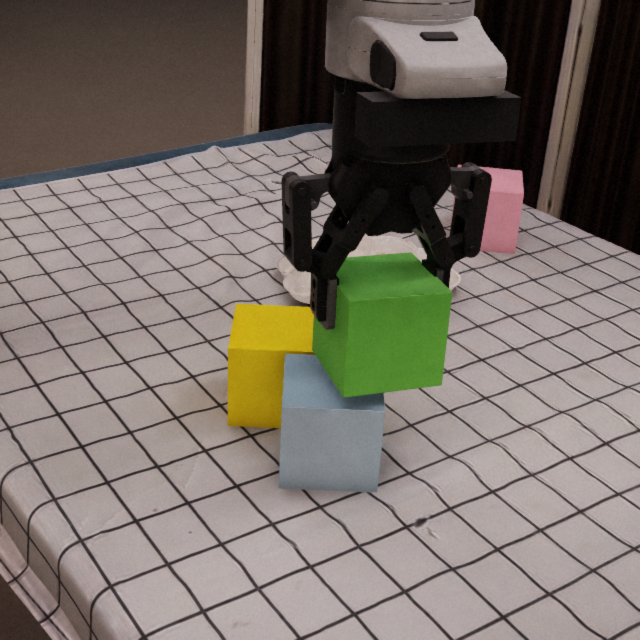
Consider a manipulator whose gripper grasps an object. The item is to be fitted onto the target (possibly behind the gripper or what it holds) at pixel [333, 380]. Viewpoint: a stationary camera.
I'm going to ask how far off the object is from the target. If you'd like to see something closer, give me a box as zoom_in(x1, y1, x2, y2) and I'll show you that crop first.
zoom_in(220, 160, 540, 480)
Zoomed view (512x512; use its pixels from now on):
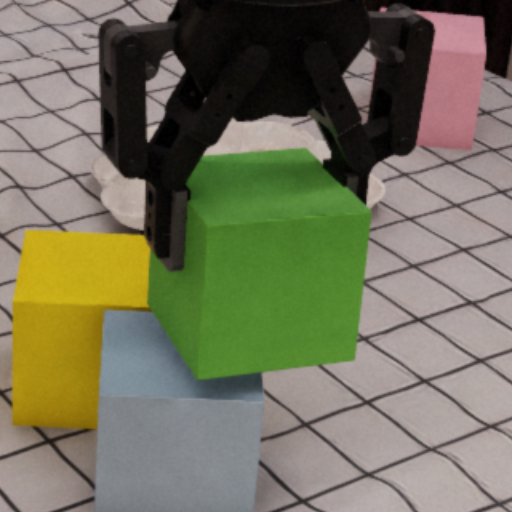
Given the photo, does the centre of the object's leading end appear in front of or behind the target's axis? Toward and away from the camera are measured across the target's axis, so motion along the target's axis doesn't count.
Behind
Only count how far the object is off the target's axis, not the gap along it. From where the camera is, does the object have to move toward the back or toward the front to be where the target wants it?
front
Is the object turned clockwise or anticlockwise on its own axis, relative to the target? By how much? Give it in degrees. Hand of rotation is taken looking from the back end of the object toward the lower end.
Anticlockwise, 18°
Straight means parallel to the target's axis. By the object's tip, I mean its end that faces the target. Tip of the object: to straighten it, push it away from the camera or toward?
Away
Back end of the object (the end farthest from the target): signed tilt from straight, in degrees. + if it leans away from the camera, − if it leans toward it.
3°
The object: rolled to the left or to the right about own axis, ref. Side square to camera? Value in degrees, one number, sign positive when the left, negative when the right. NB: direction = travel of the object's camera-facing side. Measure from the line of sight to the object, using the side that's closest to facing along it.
-23
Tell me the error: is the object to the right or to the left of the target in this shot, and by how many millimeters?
To the right, 28 millimeters
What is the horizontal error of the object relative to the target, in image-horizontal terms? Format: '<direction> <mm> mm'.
right 28 mm
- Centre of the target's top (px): (181,353)
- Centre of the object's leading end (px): (247,332)
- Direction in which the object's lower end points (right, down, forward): [-0.05, 0.90, 0.43]
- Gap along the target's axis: 9 mm
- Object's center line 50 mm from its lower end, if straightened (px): (256,231)
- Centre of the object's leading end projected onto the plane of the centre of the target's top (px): (246,349)
